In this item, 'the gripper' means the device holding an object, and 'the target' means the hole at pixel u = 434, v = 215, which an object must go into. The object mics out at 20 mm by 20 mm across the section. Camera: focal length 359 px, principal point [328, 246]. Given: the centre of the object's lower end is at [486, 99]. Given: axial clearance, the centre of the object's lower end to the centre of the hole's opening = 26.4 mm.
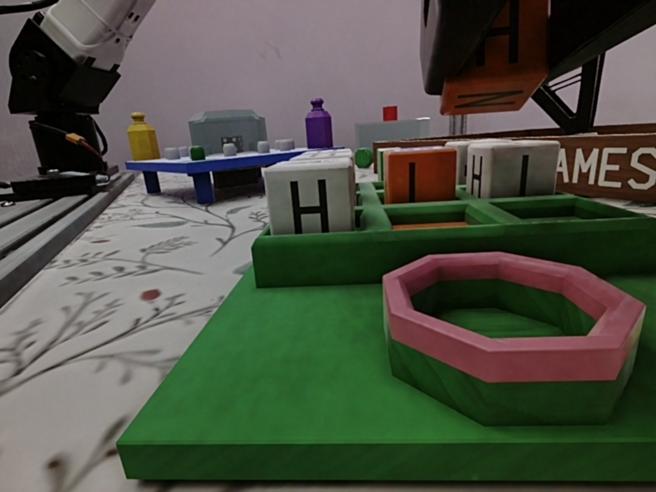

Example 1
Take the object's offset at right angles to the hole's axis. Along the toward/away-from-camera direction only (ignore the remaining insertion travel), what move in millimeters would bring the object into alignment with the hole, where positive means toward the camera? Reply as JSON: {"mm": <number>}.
{"mm": 4.2}
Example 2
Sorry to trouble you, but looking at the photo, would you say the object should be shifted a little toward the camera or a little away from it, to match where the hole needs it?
toward
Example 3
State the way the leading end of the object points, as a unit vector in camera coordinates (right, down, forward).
[-0.01, 1.00, 0.01]
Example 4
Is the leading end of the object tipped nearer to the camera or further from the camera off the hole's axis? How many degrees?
nearer, 17.2°
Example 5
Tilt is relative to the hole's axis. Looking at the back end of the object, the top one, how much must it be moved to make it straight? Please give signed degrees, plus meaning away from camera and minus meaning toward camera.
-17.2°
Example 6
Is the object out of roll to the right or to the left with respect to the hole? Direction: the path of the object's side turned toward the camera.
left
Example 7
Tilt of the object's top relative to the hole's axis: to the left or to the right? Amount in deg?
left, 1.1°
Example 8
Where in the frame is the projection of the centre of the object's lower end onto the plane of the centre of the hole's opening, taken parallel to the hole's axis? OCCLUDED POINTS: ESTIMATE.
[480, 211]
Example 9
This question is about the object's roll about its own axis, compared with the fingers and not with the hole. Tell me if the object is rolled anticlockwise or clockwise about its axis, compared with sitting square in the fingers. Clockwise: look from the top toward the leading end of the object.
clockwise
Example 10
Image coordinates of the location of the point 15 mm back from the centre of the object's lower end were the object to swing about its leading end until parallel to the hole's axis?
[491, 26]
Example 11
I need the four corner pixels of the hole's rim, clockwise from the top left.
[383, 208], [467, 203], [501, 223], [393, 229]
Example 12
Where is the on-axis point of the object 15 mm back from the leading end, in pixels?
[487, 34]
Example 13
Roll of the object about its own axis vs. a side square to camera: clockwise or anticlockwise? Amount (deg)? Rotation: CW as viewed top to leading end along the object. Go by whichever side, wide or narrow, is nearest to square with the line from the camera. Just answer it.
anticlockwise, 9.9°
